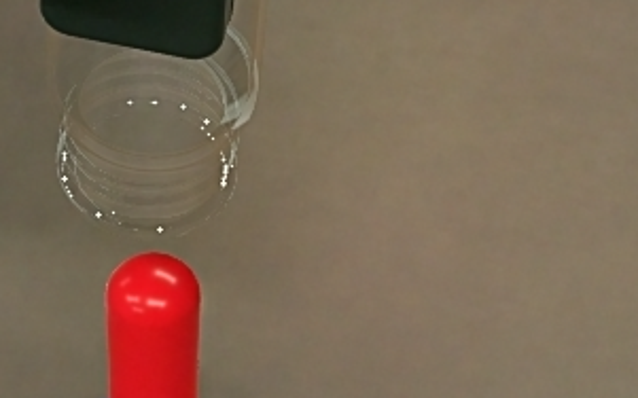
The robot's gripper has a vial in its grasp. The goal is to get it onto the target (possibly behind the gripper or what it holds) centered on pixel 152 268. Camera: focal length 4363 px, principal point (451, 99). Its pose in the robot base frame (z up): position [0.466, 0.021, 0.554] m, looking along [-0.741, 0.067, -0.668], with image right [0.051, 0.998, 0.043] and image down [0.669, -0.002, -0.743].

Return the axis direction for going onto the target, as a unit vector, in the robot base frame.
[0.00, 0.00, -1.00]
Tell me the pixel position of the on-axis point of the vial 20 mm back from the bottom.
(153, 74)
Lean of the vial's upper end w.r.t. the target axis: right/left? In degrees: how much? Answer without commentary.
right, 3°
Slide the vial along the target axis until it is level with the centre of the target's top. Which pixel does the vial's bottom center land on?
(147, 307)
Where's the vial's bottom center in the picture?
(146, 171)
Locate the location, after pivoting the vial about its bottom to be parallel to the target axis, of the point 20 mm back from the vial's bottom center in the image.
(146, 54)
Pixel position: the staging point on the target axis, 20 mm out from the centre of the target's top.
(152, 158)
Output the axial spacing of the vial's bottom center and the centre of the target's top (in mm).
24.6 mm
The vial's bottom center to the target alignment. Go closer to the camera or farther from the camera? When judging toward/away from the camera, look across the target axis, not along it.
farther
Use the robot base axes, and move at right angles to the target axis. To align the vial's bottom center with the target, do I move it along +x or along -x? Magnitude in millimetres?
-x, 7.4 mm
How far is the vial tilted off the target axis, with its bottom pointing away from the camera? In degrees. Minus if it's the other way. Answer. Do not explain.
+10
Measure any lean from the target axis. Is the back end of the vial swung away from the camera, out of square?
No
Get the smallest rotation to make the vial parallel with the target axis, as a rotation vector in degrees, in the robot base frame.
[3, -10, 0]
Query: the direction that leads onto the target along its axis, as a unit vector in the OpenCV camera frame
[-0.04, 0.74, 0.67]
